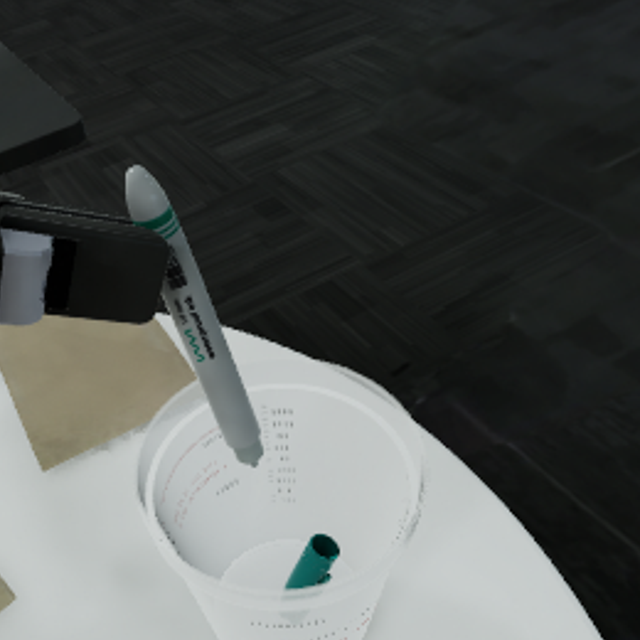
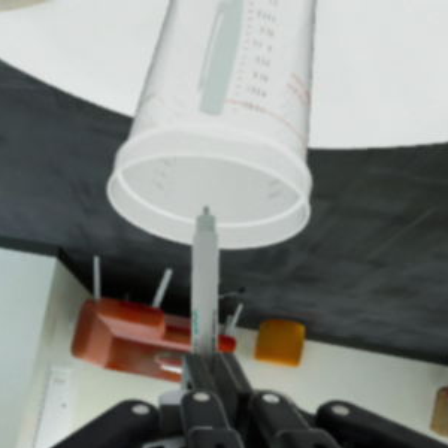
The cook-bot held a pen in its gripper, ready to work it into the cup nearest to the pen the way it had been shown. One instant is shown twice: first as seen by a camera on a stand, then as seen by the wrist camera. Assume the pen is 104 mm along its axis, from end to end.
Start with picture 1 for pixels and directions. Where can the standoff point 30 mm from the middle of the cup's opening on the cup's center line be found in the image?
[270, 395]
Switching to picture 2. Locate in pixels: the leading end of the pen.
[206, 206]
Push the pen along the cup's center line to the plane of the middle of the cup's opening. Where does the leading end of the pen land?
[206, 205]
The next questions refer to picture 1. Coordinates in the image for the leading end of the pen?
[255, 466]
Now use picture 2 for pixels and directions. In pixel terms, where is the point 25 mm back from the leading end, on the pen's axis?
[205, 256]
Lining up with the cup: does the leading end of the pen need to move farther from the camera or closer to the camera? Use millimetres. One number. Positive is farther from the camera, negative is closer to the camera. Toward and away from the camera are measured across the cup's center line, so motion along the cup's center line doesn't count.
7
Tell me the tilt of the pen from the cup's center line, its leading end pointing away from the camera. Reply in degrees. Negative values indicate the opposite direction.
7.4
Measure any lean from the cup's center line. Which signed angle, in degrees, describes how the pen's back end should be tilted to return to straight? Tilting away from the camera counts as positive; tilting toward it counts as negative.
+7.4°
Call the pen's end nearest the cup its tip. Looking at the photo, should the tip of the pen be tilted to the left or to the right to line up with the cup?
To the right.
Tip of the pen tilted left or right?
Left
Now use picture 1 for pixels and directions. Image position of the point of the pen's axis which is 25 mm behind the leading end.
[233, 412]
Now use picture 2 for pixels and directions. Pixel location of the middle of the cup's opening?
[204, 211]
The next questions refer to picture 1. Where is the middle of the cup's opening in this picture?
[275, 457]
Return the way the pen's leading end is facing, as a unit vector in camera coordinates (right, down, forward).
[0.32, 0.70, 0.64]
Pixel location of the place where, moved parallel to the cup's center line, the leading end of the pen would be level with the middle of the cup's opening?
[255, 467]
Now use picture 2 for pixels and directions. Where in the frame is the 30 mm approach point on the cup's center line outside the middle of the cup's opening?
[193, 272]
